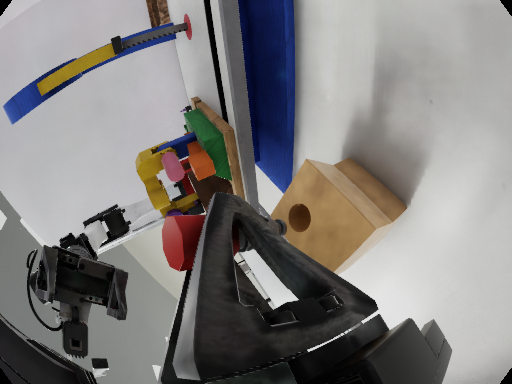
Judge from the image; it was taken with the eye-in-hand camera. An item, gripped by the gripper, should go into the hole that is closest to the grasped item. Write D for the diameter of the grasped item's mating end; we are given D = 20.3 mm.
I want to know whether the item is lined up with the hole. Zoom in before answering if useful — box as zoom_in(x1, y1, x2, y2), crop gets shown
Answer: zoom_in(190, 140, 350, 300)
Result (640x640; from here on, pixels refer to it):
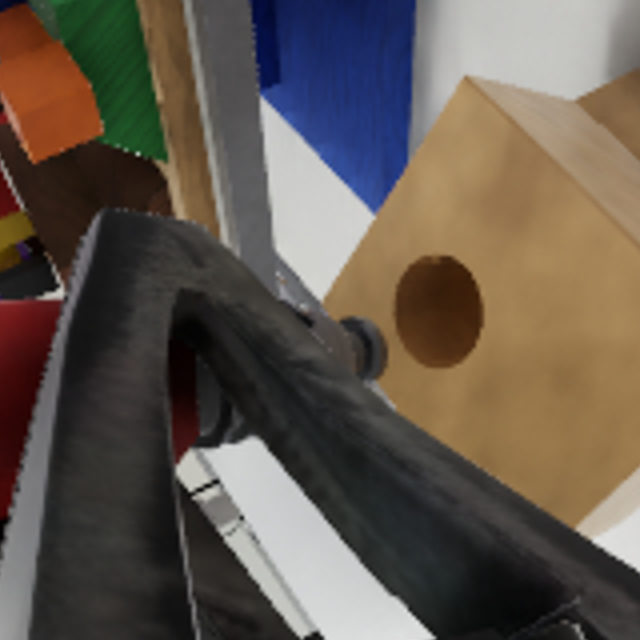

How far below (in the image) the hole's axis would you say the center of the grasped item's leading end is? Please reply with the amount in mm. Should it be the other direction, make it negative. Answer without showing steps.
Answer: 5.4

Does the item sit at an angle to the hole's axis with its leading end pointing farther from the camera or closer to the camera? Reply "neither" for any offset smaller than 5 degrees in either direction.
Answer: farther

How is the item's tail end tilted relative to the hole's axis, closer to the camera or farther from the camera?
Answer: closer

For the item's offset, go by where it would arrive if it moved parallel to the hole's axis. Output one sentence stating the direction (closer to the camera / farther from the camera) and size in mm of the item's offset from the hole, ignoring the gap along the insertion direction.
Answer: The item is 3.1 mm farther from the camera.
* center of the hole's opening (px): (436, 311)
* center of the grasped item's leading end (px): (362, 351)
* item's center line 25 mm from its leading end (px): (257, 368)
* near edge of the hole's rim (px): (483, 305)
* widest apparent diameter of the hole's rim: 116 px
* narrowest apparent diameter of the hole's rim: 88 px
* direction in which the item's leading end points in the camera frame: [0.70, 0.02, 0.71]
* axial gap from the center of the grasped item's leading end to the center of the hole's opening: 17.0 mm
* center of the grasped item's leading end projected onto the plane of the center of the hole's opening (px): (426, 342)
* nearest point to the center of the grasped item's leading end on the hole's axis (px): (371, 317)
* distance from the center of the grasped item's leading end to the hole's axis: 6.3 mm
